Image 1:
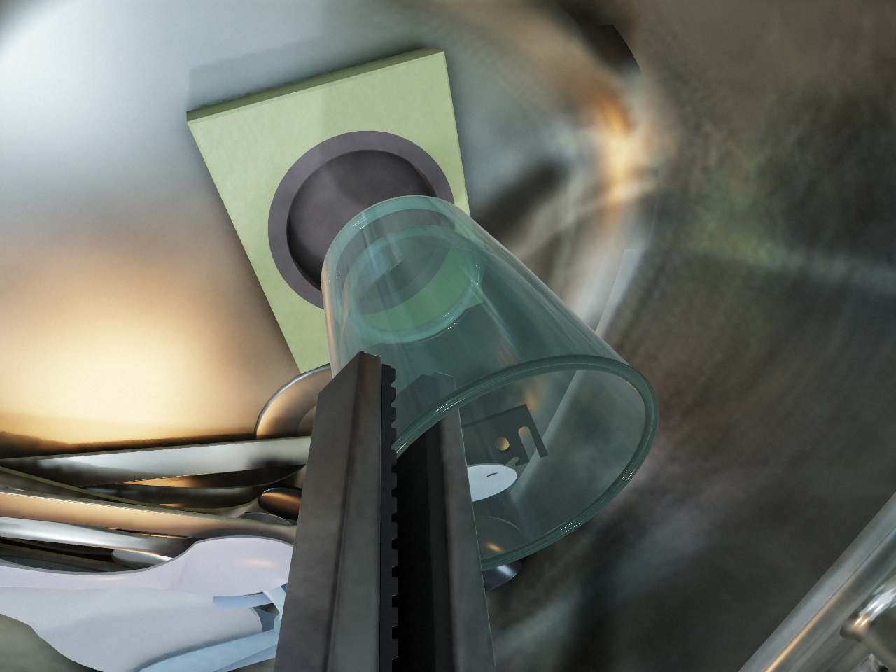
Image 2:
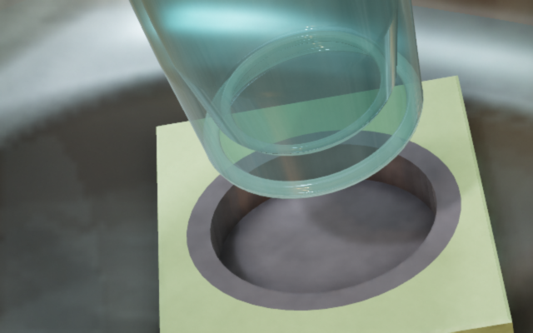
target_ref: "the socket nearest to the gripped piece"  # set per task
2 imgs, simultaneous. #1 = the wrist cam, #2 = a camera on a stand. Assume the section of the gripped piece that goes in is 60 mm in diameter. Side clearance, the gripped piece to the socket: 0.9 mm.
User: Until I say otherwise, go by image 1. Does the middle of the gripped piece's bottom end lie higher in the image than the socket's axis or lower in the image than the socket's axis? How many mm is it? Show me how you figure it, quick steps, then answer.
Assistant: Leading end at x=405, y=271, socket at x=367, y=231
Gap along the axis ≈ 34.4 mm
Pushed straight in, it lands at x=376, y=236
Its miss has a component of 6.6 px down in the image
Scale that way ≈ 2.39 px/mm
Offset = 6.6 / 2.39 = 2.8 mm
So: 2.8 mm lower
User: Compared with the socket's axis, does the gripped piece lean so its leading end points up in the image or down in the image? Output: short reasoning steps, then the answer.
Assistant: Leading end at x=405, y=271
50 mm back along its center line: x=454, y=364
If it were straight, that would be at x=464, y=346
The difference has a component of 16.5 px down in the image
At about 2.94 px/mm, that's 16.5 / 2.94 = 5.6 mm
Its tail end leans asin(5.6 / 50) = 6° that way, so its leading end points up in the image
So: Up
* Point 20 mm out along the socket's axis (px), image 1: x=382, y=250
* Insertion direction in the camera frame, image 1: [-0.39, -0.50, 0.77]
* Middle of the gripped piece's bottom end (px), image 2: x=314, y=120
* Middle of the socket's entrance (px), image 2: x=322, y=215
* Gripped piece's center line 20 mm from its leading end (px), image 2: x=296, y=64
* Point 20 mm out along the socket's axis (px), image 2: x=311, y=158
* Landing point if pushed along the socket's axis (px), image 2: x=333, y=221
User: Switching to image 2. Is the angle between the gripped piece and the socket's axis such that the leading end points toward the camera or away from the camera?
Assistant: Away
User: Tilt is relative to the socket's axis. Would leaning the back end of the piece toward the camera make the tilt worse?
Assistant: Yes
